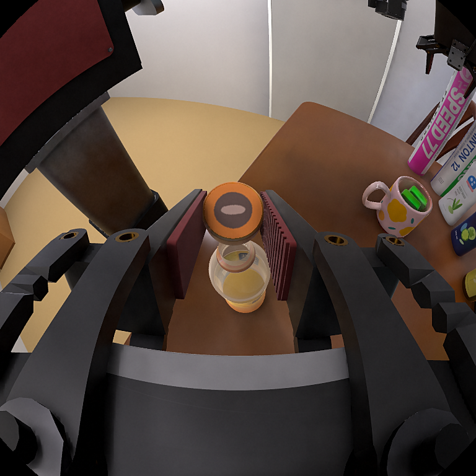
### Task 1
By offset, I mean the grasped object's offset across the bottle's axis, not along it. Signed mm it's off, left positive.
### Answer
-3.3 mm

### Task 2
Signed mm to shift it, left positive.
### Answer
3.3 mm

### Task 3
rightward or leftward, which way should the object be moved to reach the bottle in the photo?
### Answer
leftward

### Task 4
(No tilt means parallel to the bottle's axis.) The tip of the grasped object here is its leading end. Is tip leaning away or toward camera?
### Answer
away

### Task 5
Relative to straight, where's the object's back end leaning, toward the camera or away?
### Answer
It's leaning toward the camera.

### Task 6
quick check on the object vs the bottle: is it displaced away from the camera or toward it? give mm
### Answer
toward the camera, 8.0 mm
